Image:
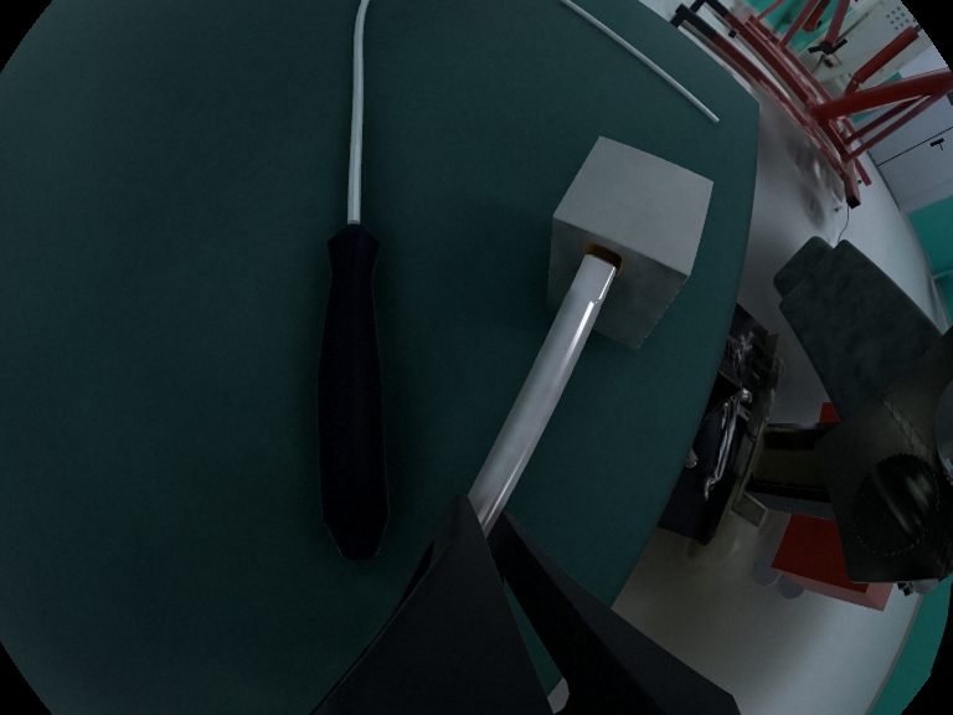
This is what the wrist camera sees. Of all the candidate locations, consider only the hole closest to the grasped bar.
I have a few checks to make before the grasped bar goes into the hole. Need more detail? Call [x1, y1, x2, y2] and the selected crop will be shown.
[530, 230, 700, 400]
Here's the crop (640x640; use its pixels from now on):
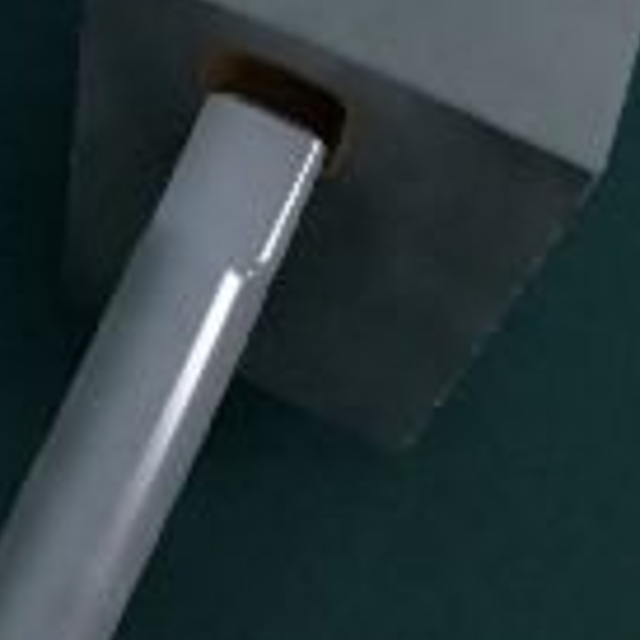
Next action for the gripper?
Tilt the grasped bar's rear end 11 deg nearer to the camera, pivoting on its leading end. Then push it straight in.
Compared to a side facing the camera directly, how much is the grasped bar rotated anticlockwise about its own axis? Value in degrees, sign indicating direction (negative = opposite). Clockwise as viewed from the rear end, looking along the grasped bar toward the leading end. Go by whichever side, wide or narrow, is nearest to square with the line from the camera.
-2
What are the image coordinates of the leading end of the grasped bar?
[263, 128]
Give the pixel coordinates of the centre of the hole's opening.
[273, 112]
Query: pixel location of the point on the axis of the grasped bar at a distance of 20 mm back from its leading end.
[158, 365]
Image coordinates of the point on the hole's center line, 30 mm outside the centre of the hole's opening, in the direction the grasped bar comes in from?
[109, 450]
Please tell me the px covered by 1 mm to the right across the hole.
13.4
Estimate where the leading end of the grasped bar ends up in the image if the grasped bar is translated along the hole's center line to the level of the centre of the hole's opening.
[269, 114]
